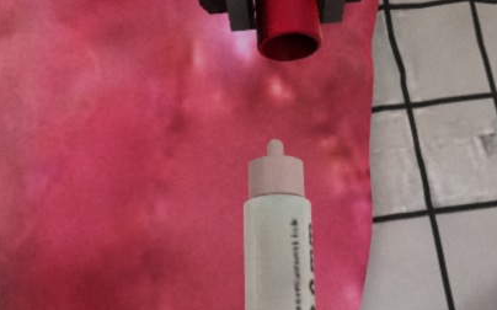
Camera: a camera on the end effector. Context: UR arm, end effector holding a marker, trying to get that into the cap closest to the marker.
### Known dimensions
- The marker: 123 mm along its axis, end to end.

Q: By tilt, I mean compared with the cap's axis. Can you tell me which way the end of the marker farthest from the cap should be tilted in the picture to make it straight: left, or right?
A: Right

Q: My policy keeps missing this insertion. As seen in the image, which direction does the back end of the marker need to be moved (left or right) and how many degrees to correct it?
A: Right, 3.2 degrees

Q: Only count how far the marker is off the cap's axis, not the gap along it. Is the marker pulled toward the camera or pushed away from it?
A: pulled

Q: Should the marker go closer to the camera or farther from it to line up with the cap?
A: Farther
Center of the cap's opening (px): (290, 47)
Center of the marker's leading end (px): (274, 139)
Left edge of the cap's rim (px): (262, 50)
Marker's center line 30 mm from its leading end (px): (279, 268)
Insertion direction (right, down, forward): [-0.08, -0.93, 0.36]
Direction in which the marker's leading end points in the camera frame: [-0.03, -0.94, 0.34]
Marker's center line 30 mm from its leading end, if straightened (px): (286, 267)
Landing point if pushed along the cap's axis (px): (265, 41)
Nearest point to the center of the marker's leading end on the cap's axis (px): (300, 143)
